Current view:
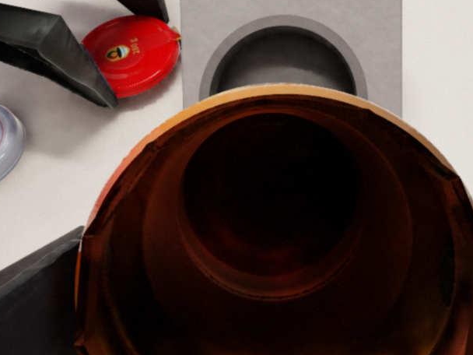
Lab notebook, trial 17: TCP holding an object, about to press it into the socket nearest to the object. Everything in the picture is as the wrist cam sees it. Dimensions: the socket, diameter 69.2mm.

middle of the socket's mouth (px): (281, 101)
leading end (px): (269, 190)
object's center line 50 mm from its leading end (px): (272, 210)
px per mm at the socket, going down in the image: 2.2
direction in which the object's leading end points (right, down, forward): [-0.01, -0.11, 0.99]
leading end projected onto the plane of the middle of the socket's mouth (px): (278, 181)
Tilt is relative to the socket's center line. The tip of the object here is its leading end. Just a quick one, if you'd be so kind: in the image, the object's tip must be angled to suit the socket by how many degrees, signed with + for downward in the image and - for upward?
+2°
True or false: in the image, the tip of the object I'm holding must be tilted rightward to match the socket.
True
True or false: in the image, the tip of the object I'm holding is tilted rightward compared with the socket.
False
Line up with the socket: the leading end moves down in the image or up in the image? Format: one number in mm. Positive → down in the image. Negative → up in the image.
-37.7
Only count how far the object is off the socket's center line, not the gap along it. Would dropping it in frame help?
No
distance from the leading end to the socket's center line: 37.7 mm
